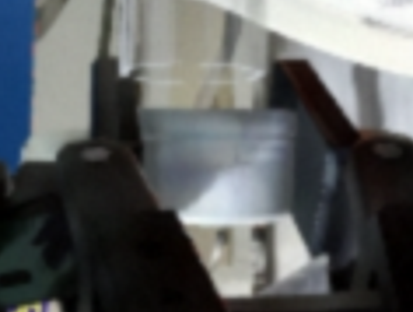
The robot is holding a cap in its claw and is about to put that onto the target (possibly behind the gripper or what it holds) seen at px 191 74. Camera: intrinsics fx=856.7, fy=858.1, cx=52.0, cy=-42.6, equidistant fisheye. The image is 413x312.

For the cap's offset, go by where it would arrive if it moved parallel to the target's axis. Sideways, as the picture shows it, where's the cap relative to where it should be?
Too far right

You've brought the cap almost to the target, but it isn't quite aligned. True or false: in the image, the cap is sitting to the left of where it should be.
False

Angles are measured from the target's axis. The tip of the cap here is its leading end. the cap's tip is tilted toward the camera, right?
yes

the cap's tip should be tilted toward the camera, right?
no

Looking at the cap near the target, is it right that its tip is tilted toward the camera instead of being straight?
Yes
